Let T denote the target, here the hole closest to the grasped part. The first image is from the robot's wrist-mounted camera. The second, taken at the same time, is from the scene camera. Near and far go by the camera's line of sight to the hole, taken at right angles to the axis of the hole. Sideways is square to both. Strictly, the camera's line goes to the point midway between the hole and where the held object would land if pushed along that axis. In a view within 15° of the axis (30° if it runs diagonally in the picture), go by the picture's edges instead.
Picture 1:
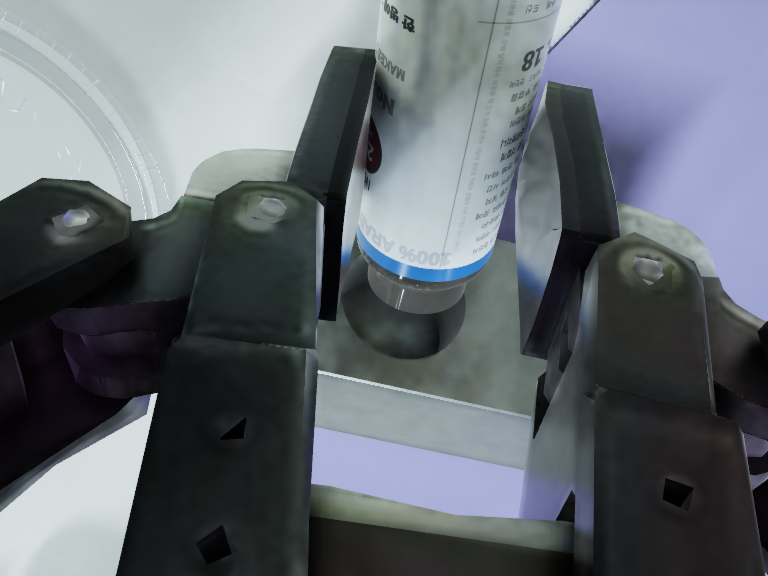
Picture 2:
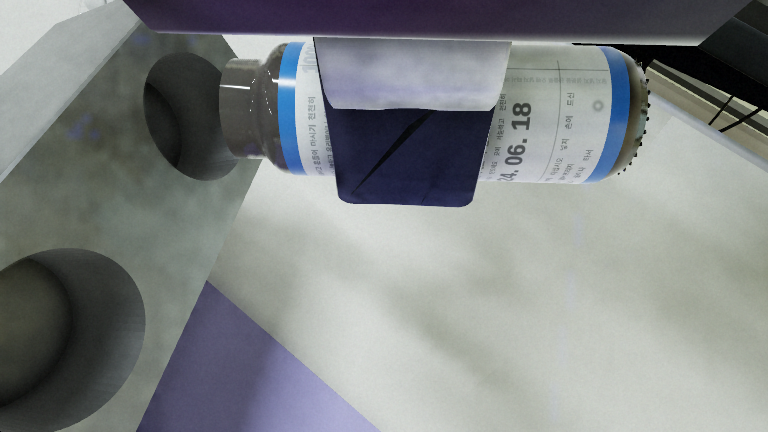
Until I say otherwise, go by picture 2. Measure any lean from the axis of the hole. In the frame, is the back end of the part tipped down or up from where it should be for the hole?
down
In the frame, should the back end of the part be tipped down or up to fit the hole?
up
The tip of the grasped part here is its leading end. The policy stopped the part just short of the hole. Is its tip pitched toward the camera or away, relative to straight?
Its tip is pitched toward the camera.
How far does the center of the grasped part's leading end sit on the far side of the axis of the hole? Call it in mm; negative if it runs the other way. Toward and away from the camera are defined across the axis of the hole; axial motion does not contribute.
0.0
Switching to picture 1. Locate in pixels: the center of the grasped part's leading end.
[416, 278]
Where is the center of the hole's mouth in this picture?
[404, 298]
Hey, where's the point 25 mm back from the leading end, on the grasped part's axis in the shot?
[437, 167]
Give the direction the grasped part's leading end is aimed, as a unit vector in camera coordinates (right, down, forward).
[-0.11, 0.71, 0.70]
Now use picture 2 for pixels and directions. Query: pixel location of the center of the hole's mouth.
[200, 117]
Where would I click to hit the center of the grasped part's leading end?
[239, 109]
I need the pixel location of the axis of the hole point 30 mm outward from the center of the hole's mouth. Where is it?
[331, 90]
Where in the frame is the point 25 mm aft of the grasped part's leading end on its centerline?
[371, 112]
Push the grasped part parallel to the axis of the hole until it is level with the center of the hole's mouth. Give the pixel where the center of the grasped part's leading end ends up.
[200, 117]
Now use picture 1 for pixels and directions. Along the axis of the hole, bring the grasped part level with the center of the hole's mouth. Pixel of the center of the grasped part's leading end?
[404, 298]
